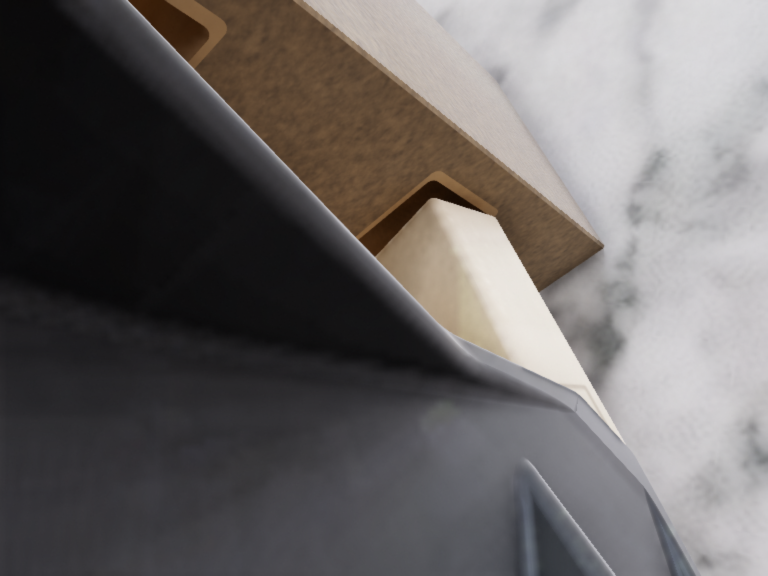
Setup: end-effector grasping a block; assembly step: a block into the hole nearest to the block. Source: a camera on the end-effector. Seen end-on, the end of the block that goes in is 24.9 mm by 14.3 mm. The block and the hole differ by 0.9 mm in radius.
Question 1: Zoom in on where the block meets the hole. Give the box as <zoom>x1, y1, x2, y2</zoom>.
<zoom>180, 20, 600, 440</zoom>
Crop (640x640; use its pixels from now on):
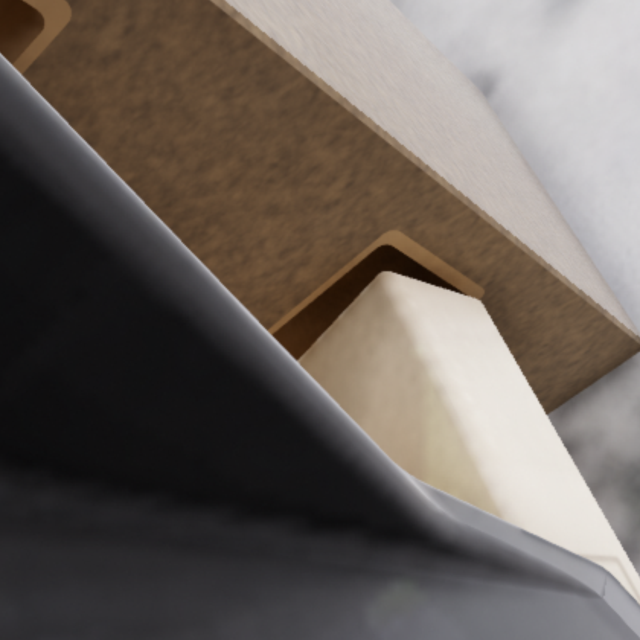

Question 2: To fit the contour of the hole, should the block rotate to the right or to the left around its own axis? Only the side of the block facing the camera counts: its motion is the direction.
Right

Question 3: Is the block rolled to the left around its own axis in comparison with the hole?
Yes

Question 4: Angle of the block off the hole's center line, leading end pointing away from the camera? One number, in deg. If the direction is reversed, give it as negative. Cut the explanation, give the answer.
1

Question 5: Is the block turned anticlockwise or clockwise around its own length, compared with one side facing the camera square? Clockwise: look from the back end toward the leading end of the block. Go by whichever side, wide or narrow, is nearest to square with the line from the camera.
Anticlockwise
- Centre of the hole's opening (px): (327, 353)
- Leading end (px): (351, 365)
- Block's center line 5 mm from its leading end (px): (370, 405)
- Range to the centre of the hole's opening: 10.4 cm
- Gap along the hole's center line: 2.3 mm
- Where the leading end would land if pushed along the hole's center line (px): (343, 347)
